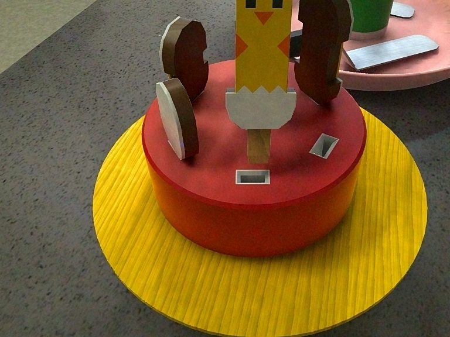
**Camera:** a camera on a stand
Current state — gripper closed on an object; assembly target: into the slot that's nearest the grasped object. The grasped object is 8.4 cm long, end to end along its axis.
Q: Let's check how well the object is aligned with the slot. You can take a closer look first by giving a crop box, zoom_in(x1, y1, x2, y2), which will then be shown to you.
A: zoom_in(200, 90, 340, 230)
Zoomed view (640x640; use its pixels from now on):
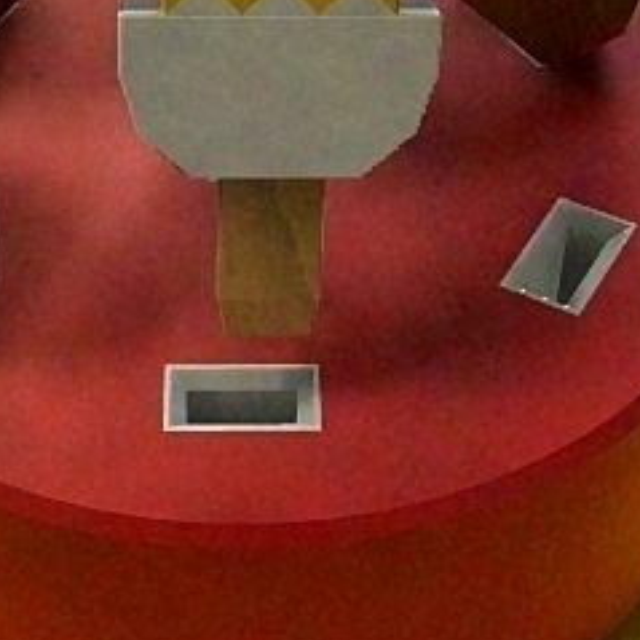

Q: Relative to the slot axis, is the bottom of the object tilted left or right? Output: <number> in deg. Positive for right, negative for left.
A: -1.3

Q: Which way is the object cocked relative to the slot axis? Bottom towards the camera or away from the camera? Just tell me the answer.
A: towards

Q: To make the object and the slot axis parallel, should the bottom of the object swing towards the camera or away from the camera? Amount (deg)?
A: away, 21.5°

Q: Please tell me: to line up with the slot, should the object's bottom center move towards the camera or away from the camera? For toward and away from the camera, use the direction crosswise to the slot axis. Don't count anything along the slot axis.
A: towards

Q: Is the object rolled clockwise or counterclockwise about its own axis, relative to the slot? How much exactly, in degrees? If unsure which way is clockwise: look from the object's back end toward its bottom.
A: counterclockwise, 2.4°

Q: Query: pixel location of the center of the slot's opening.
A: [241, 397]

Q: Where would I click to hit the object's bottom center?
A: [266, 334]

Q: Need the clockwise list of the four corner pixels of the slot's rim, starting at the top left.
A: [176, 373], [306, 372], [308, 421], [175, 421]

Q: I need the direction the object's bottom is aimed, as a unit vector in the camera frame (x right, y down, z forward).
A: [0.00, 0.90, 0.43]

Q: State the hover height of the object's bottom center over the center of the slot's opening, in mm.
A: 6.6 mm

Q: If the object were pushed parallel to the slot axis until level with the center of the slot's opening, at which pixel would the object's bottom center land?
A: [266, 384]
